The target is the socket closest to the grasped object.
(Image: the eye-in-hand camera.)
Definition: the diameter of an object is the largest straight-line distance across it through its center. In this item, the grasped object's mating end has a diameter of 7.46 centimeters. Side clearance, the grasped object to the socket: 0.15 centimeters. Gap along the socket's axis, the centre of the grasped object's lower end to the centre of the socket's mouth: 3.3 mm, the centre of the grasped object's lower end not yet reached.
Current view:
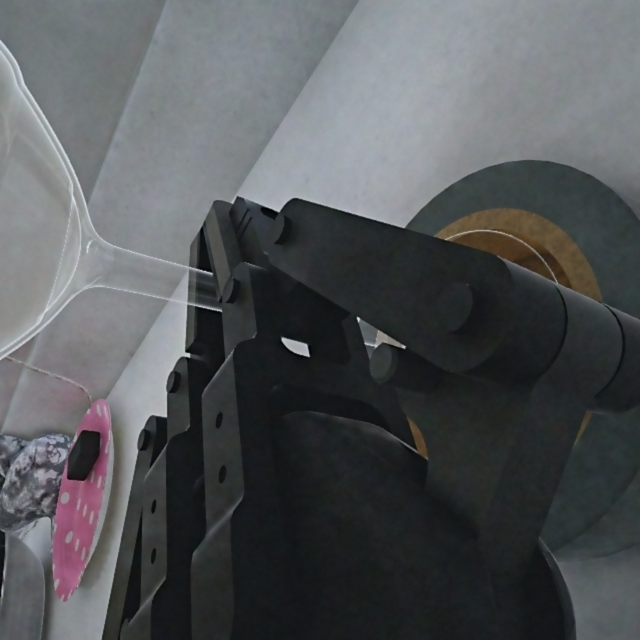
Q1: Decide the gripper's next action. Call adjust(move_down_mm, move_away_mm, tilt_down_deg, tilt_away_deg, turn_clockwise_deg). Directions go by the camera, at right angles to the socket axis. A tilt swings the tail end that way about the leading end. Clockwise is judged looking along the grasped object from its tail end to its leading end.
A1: adjust(-0.3, 0.3, 0, 2, 0)
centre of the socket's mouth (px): (464, 351)
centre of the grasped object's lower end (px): (457, 350)
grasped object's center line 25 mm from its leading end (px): (396, 336)
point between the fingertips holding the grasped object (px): (241, 245)
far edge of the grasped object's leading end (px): (382, 333)
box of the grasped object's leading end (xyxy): [378, 231, 571, 478]
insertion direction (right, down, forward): [0.84, 0.19, 0.51]
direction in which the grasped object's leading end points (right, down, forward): [0.82, 0.19, 0.54]
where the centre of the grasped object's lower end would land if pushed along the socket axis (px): (465, 352)
